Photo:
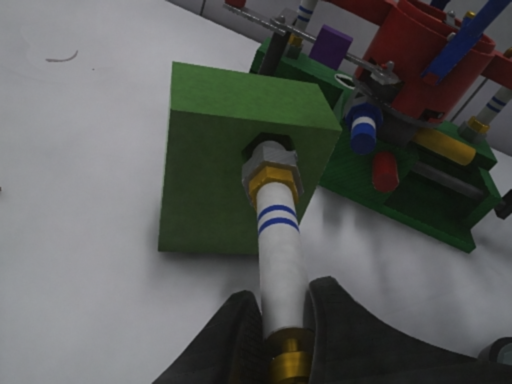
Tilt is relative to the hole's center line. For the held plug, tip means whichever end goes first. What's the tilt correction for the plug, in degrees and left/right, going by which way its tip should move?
3.9° left
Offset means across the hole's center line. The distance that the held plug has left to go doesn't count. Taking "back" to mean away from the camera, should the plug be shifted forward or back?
back
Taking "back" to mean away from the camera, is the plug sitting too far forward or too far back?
too far forward
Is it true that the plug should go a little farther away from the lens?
Yes
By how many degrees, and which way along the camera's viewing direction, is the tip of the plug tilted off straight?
12.5° away from the camera
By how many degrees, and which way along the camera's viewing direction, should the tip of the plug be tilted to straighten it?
12.5° toward the camera
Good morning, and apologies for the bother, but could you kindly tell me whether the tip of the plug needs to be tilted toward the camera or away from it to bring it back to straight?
Toward
